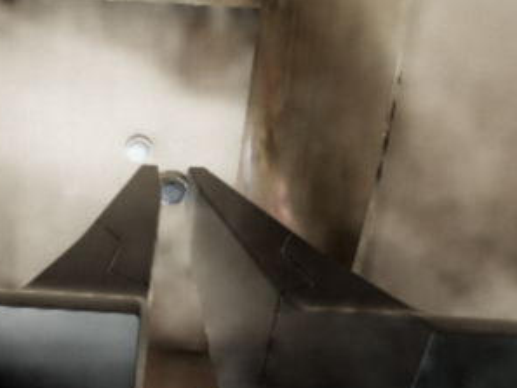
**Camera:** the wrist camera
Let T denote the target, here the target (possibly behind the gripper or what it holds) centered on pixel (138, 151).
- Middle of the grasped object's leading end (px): (170, 183)
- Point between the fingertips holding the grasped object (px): (166, 185)
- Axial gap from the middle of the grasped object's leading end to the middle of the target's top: 28.4 mm
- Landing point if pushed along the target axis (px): (160, 135)
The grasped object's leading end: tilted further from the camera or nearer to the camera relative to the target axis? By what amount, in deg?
Unclear from this view: probably between 18° nearer and 14° further. A closer look or another angle would help.
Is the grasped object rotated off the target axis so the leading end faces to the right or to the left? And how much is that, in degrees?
Hard to tell from this view: probably between 7° left and 25° right. I'd look again from closer, or from another side.
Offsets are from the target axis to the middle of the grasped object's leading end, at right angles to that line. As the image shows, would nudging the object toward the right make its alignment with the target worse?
Yes
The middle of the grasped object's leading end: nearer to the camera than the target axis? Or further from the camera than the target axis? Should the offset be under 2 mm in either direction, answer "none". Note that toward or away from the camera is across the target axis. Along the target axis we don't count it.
Nearer
